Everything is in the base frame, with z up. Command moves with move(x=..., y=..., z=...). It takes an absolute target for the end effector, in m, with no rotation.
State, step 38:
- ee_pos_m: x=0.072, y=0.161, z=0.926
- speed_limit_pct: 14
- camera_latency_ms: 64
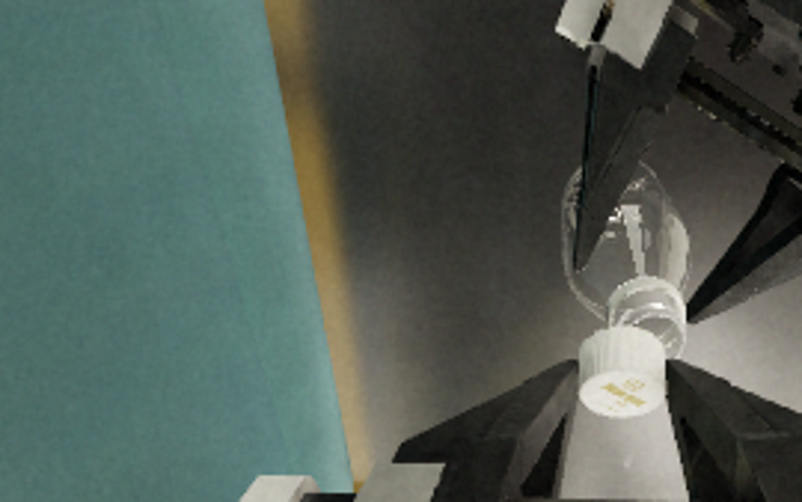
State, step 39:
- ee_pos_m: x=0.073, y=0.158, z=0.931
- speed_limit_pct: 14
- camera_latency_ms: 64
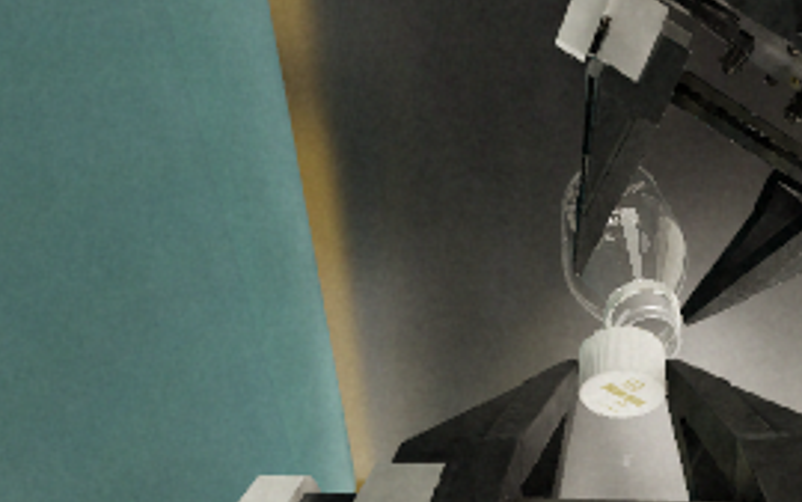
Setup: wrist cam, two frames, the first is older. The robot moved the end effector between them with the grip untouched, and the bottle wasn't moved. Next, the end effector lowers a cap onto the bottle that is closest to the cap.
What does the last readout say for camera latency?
64 ms
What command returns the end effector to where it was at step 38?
move(x=0.072, y=0.161, z=0.926)
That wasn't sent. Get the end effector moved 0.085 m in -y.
move(x=0.073, y=0.073, z=0.931)
